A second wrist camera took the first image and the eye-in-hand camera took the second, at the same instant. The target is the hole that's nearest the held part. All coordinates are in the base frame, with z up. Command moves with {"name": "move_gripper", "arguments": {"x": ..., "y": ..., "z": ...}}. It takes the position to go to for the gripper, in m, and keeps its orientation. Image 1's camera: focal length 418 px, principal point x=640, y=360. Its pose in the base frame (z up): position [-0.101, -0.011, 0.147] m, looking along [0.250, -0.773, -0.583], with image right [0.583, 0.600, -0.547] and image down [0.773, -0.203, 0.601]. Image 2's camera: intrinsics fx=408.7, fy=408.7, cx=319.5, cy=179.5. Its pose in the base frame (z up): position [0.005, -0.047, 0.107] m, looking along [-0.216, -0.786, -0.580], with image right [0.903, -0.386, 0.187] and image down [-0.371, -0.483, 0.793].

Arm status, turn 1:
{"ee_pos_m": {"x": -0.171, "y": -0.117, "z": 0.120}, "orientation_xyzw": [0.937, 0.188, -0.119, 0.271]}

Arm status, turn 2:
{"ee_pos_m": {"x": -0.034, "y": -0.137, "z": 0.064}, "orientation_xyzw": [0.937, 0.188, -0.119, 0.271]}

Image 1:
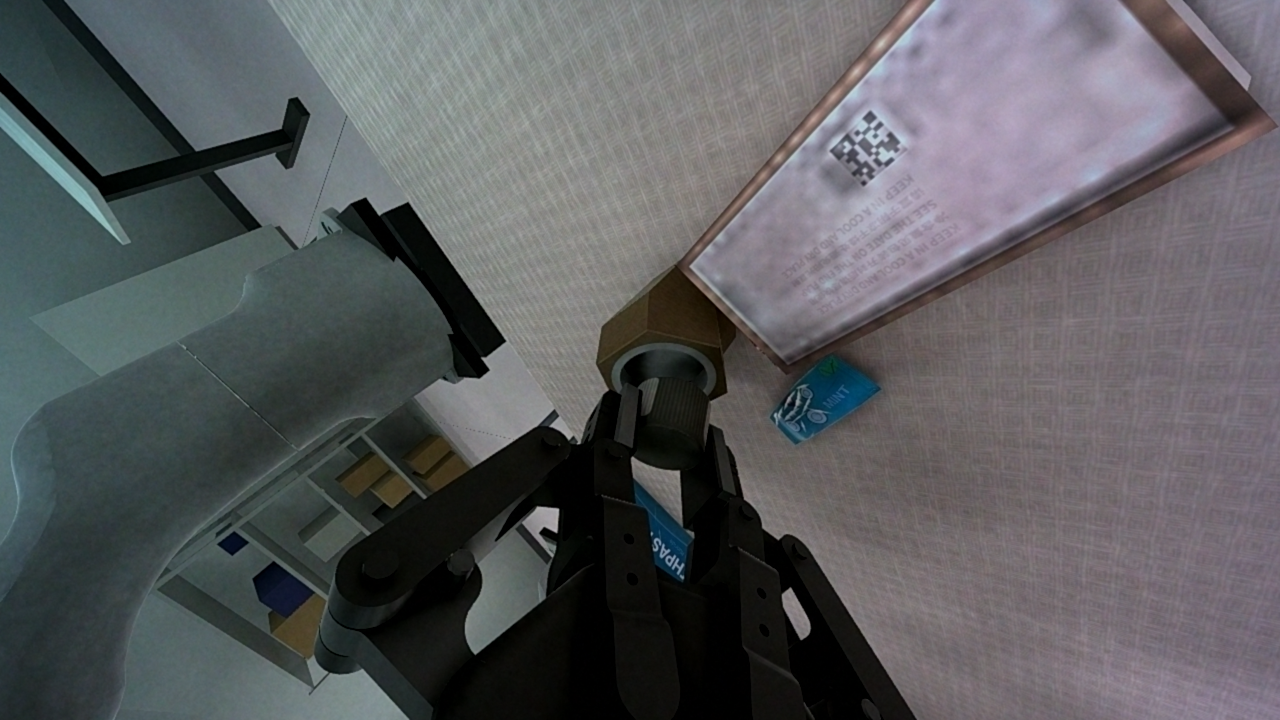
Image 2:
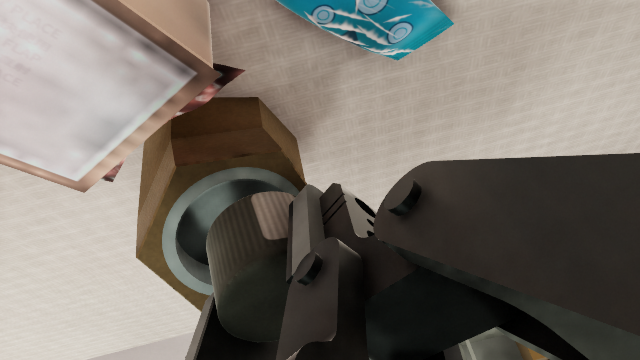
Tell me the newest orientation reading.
[0.937, 0.188, -0.119, 0.271]
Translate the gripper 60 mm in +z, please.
{"name": "move_gripper", "arguments": {"x": -0.034, "y": -0.137, "z": 0.124}}
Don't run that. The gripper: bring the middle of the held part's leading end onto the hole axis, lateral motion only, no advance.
{"name": "move_gripper", "arguments": {"x": -0.039, "y": -0.137, "z": 0.066}}
